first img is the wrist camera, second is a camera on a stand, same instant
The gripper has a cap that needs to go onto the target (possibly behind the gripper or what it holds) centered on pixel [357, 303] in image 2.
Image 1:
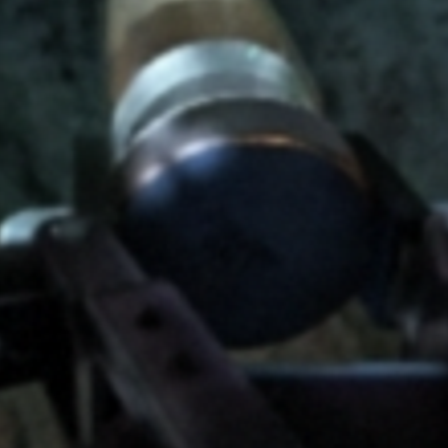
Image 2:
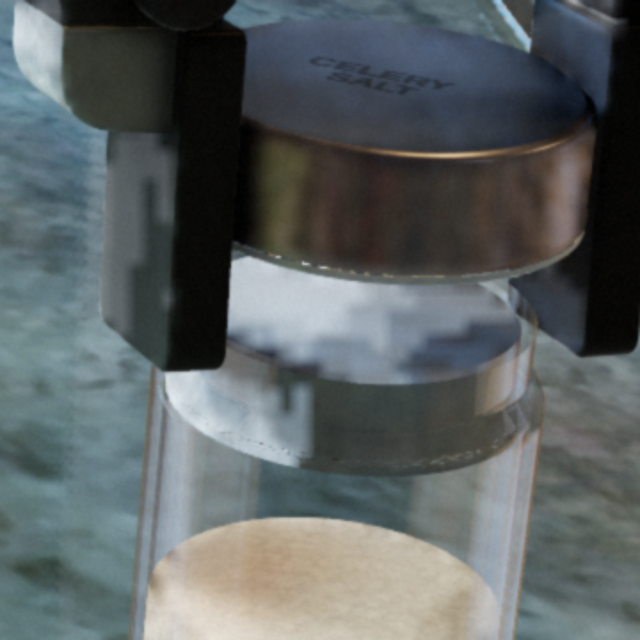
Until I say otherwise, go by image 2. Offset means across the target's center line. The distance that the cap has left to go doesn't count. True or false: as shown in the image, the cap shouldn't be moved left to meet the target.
False
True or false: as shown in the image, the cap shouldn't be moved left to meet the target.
False
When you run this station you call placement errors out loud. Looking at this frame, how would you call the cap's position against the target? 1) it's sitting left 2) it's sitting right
2
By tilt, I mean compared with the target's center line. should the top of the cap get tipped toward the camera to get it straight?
yes
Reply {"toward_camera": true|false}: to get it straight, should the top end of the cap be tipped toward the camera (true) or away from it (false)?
{"toward_camera": true}
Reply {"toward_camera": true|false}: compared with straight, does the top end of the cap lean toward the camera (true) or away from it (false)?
{"toward_camera": false}
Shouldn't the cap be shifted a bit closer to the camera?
No
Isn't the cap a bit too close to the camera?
Yes
